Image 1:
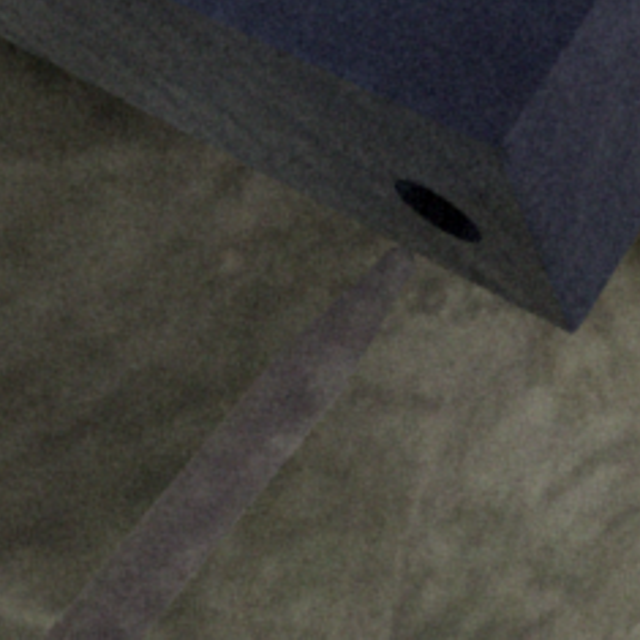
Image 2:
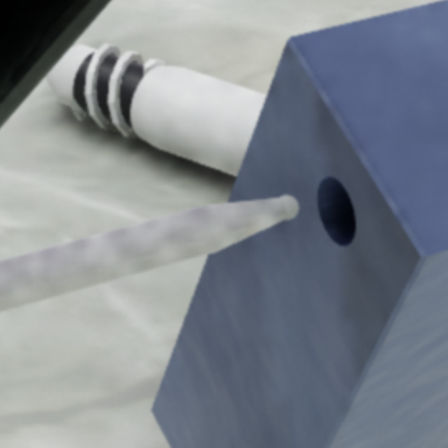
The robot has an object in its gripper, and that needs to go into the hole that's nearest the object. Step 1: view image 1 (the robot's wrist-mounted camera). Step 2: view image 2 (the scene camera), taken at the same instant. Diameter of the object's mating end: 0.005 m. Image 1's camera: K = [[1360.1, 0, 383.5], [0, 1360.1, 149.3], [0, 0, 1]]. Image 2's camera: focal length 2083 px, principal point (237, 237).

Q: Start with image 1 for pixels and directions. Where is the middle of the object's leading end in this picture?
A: (409, 251)
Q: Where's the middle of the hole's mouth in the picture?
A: (437, 211)
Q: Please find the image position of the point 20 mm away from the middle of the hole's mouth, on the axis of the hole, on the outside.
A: (281, 440)
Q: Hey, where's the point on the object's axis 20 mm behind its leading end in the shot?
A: (226, 474)
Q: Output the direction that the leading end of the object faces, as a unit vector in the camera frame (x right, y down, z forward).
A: [0.62, -0.73, 0.29]
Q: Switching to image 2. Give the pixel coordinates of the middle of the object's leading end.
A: (297, 204)
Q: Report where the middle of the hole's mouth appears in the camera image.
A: (336, 211)
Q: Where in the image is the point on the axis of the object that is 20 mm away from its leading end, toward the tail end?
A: (122, 252)
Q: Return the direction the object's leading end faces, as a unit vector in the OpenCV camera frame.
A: [0.90, -0.25, 0.35]
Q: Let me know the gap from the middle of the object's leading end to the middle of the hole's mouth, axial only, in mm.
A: 4 mm
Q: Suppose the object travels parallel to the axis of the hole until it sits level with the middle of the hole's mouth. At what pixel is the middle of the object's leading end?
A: (330, 195)
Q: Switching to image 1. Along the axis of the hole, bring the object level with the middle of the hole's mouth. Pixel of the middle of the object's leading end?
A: (440, 205)
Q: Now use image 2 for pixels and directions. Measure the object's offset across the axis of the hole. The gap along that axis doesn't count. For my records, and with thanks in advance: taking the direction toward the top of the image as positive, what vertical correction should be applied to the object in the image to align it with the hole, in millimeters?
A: -2 mm
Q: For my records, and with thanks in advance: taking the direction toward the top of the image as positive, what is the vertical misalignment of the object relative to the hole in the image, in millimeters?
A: +2 mm
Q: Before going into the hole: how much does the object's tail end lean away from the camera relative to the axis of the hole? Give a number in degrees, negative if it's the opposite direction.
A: 5
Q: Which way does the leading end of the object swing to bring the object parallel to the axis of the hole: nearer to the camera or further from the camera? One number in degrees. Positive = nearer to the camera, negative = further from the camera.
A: -5
